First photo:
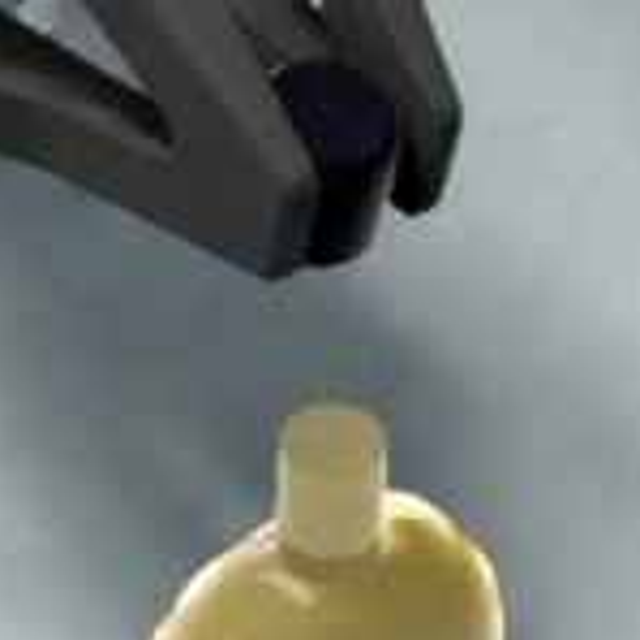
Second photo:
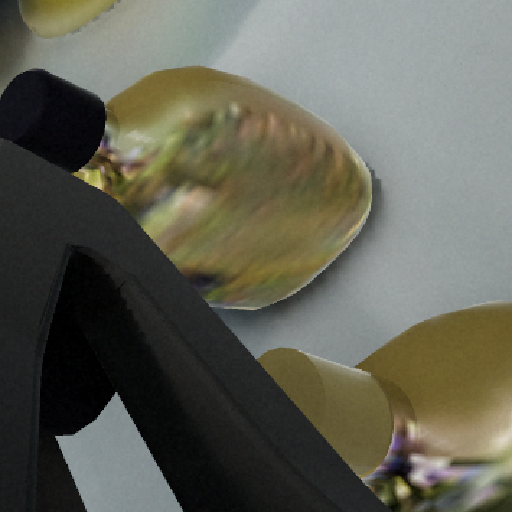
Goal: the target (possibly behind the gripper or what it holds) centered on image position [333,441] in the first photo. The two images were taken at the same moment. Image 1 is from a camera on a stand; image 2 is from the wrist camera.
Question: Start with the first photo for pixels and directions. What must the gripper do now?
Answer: Swing the held object's tail end 6° left and 7° away from the camera, pivoting on its leading end. Move the held object 3.9 mm right and 0.8 mm towards the camera. Then guide it straight on.

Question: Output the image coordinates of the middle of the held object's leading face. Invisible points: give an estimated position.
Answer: (305, 212)

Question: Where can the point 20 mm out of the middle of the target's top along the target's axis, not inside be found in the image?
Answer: (340, 298)

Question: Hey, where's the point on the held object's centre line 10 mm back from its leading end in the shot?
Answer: (320, 141)

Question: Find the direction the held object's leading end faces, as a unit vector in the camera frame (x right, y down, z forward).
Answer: [-0.18, 0.51, 0.84]

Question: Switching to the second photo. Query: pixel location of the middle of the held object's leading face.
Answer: (87, 348)

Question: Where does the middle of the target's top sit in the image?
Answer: (280, 402)

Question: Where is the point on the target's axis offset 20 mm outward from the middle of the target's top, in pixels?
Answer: (143, 362)

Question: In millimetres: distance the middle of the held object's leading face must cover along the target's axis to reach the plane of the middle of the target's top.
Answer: 30.2 mm

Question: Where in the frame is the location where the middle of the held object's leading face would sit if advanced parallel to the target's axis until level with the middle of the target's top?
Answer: (309, 412)

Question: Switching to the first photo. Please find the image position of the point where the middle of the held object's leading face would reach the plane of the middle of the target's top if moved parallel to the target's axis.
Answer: (297, 434)
